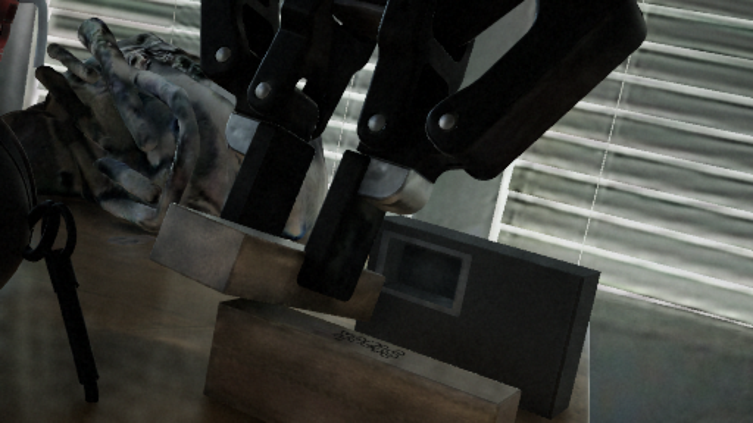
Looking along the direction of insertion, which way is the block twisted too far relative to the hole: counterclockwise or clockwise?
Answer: clockwise
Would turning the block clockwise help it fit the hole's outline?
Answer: No.
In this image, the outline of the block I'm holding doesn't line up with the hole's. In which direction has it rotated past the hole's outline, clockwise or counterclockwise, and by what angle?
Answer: Clockwise, 4°.
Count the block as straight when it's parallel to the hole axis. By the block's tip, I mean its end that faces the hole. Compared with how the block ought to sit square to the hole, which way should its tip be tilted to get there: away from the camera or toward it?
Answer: Toward it
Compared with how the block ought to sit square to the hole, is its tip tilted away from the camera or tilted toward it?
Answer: Away from the camera
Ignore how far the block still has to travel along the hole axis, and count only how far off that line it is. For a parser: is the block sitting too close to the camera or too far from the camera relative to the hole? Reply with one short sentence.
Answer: It is too far from the camera.
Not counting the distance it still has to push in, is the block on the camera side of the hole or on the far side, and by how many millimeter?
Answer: On the far side, 20.4 mm.
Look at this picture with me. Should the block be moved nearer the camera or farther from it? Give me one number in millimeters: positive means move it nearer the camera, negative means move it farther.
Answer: +20.4 mm
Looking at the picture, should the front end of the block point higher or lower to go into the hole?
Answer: higher
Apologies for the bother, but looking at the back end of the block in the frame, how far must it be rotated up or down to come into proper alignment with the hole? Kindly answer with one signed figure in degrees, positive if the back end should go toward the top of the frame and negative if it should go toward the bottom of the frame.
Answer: -12°
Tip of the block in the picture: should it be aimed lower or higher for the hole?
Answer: higher
